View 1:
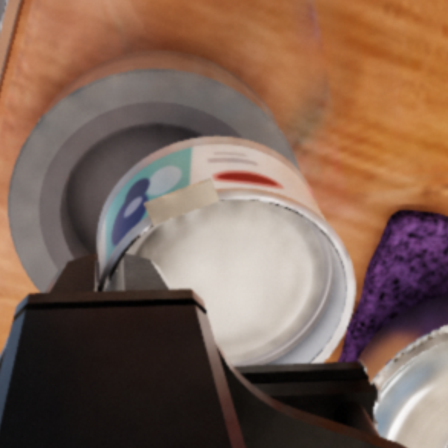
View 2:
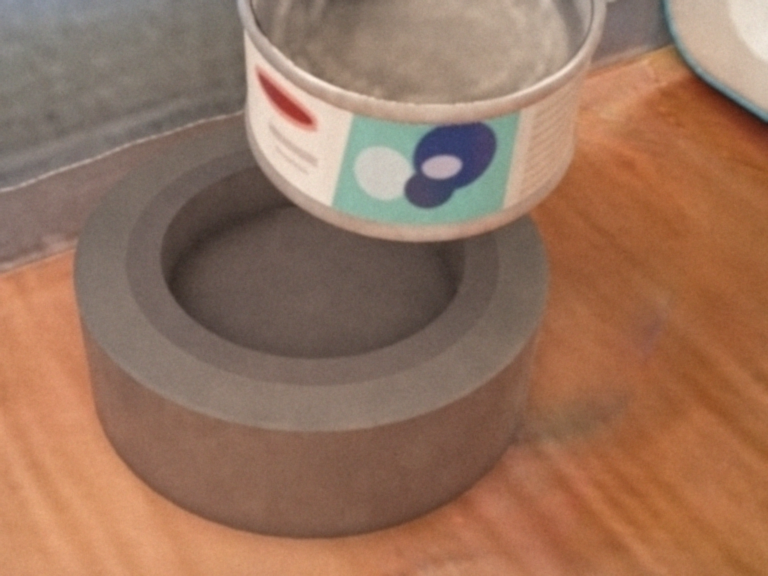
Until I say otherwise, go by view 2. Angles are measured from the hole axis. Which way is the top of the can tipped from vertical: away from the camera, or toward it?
toward

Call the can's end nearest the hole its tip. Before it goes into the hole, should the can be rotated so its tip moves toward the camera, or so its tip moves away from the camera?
It should be rotated so its tip moves toward the camera.

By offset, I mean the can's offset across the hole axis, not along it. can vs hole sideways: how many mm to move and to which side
19.1 mm, left

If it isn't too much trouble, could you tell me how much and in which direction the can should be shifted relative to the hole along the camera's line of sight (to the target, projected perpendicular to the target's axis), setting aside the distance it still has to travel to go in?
2.4 mm away from the camera
